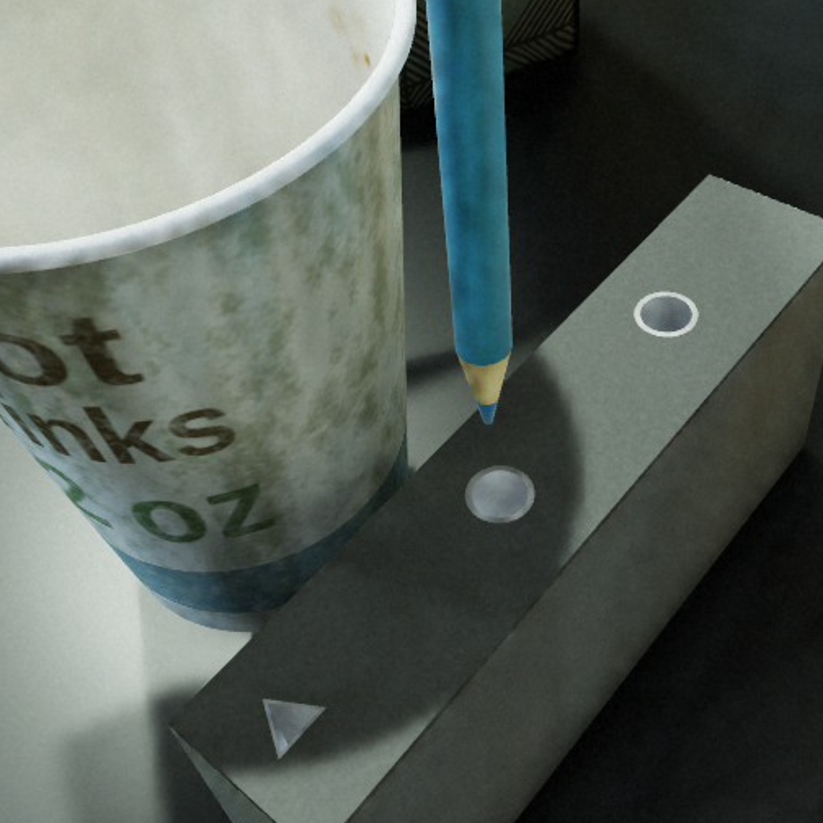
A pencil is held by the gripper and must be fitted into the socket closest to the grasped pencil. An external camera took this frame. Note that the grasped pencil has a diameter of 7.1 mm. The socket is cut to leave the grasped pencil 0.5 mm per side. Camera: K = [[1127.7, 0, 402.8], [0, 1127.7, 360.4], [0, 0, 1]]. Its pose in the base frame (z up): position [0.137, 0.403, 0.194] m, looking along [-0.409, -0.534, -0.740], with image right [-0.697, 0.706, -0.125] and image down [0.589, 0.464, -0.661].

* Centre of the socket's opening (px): [499, 493]
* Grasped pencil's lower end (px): [488, 422]
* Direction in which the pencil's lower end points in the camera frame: [0.09, 0.69, 0.72]
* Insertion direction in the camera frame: [0.12, 0.66, 0.74]
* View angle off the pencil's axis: 41°
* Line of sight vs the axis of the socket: 35°
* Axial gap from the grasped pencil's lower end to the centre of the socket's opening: 16.0 mm
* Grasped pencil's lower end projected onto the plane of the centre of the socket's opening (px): [495, 491]

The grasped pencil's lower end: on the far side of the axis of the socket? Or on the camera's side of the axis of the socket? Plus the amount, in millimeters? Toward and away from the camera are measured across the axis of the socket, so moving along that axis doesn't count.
0.5 mm to the far side

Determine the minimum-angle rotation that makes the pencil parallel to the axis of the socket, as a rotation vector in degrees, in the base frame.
[0, 3, 0]

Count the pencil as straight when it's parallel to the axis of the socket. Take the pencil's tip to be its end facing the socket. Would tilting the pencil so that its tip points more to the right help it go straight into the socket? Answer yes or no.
yes

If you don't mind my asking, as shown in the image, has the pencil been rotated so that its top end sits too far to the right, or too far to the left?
Its top end sits 2° too far to the right.

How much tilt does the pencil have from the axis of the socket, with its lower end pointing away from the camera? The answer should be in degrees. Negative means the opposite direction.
-2

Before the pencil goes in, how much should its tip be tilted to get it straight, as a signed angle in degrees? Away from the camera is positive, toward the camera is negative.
+2°
